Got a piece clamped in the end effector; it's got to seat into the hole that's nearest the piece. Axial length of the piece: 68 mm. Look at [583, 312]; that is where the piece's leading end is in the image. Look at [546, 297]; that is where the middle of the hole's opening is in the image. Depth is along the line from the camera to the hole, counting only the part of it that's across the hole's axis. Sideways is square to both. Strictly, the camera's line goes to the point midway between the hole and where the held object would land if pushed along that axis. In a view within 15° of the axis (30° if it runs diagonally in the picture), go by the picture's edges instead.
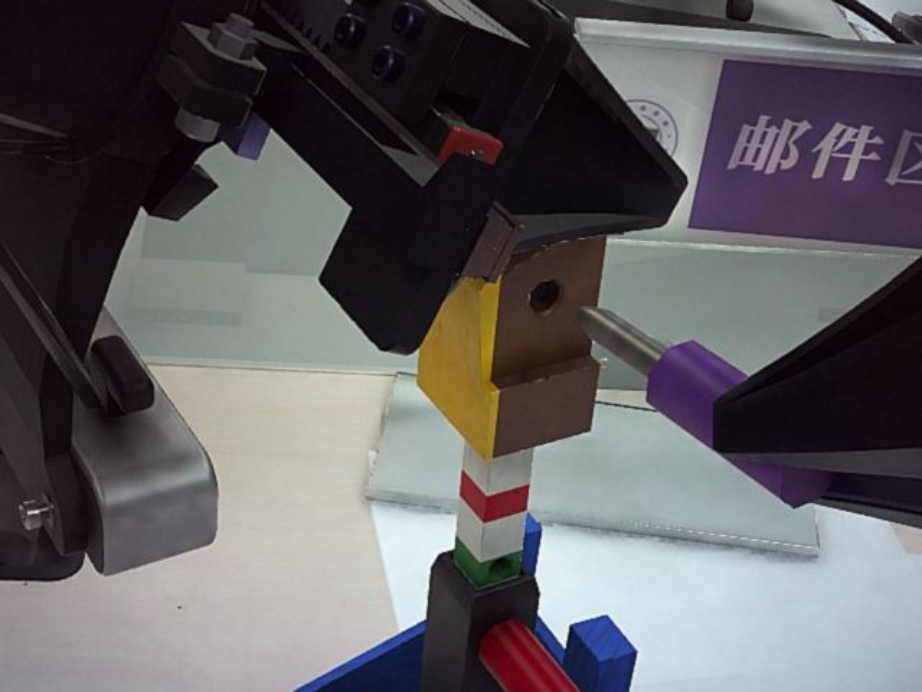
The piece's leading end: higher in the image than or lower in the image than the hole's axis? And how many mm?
higher, 3.0 mm
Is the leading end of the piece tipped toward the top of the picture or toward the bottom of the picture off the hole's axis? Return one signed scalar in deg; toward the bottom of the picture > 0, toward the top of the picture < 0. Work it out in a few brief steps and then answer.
Leading end at [583, 312]
50 mm back along its center line: [745, 423]
If it were straight, that would be at [727, 446]
The difference has a component of 28.1 px toward the top of the picture
At about 5.39 px/mm, that's 28.1 / 5.39 = 5.2 mm
Its back end leans asin(5.2 / 50) = 6° that way, so its leading end points toward the bottom of the picture
Answer: 6
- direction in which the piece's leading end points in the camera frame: [-0.55, -0.43, 0.72]
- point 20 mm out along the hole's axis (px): [597, 346]
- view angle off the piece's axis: 47°
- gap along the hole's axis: 11.2 mm
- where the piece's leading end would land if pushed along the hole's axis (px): [554, 286]
